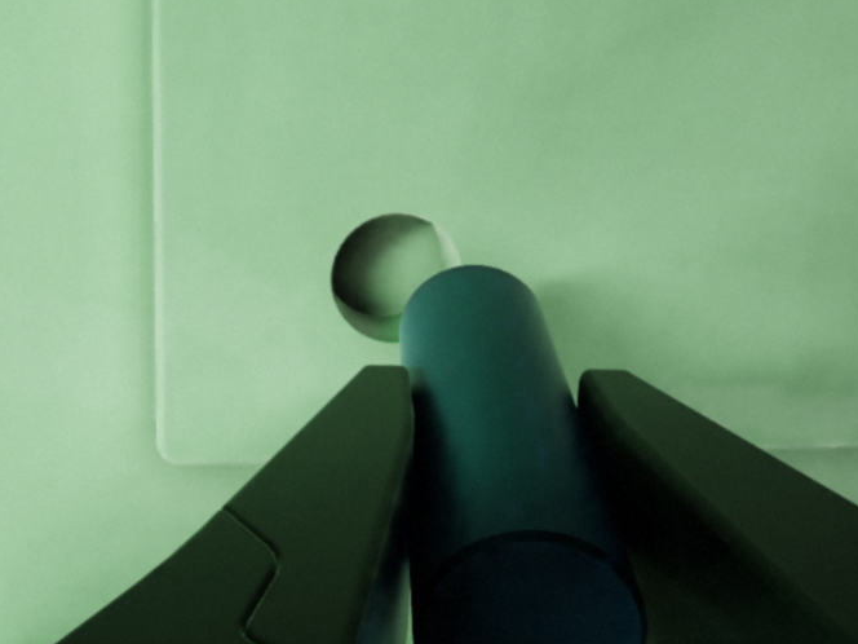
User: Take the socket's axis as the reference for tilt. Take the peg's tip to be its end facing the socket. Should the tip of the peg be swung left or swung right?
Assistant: It should be swung left.
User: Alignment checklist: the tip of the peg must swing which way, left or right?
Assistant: left
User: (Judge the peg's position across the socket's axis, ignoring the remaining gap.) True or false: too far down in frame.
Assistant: True
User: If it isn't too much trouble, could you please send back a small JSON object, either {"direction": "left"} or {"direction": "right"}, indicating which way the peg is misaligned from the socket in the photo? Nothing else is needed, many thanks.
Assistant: {"direction": "right"}
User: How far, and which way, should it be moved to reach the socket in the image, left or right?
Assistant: 5 mm left
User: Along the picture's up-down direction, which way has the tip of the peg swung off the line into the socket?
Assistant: Upward
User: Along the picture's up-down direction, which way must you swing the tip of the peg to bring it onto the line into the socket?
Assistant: Downward
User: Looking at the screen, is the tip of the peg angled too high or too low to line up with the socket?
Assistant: Too high
